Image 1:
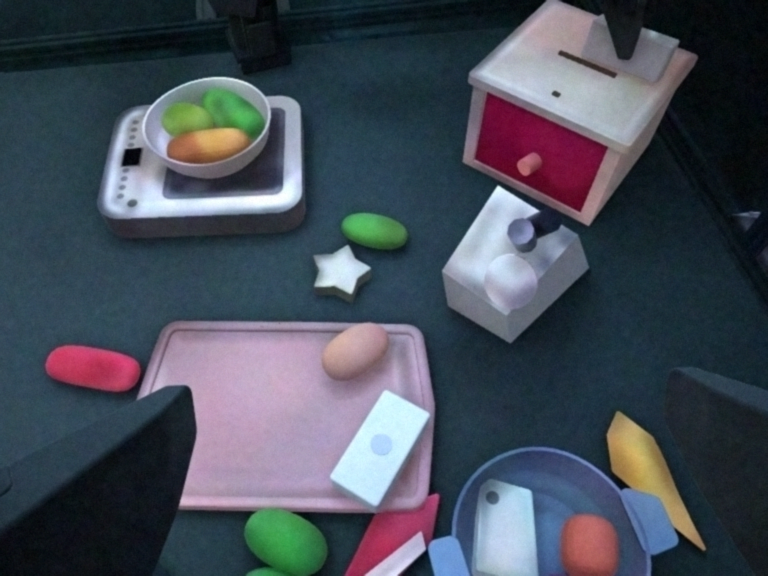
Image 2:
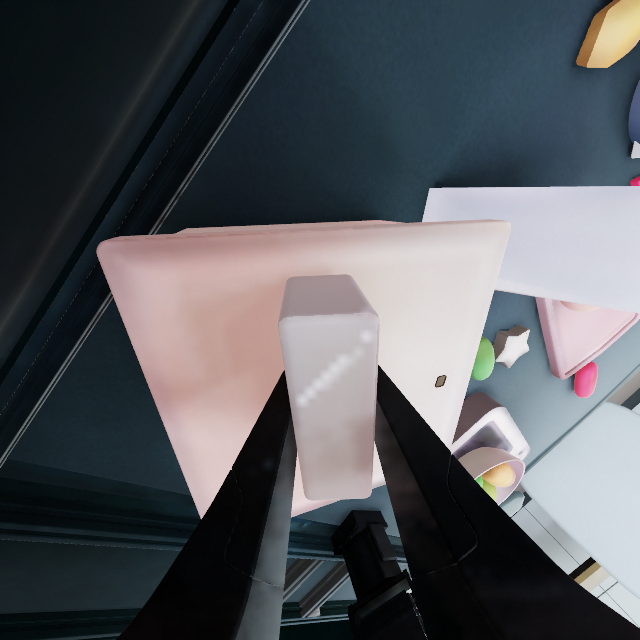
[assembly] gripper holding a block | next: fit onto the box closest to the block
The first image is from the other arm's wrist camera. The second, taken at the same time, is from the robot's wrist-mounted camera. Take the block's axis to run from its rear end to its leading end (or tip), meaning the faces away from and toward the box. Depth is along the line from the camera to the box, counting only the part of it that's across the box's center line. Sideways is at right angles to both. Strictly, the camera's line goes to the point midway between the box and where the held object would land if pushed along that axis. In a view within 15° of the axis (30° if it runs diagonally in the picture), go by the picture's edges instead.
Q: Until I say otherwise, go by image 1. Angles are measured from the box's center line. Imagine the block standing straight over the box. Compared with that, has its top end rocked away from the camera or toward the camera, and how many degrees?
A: Away from the camera, 15 degrees.

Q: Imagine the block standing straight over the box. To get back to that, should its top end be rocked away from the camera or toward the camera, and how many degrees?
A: Toward the camera, 15 degrees.

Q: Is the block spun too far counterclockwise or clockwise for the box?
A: Counterclockwise

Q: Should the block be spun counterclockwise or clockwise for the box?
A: Clockwise

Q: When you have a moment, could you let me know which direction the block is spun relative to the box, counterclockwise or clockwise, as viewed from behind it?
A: Counterclockwise

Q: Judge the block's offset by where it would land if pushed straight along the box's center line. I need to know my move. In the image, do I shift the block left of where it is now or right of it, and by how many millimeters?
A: Left of it, 30.2 mm

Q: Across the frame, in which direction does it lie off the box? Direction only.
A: right

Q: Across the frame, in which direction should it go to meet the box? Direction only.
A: left

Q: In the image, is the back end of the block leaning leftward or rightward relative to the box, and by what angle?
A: Rightward, 2°

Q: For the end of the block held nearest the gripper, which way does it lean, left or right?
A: right
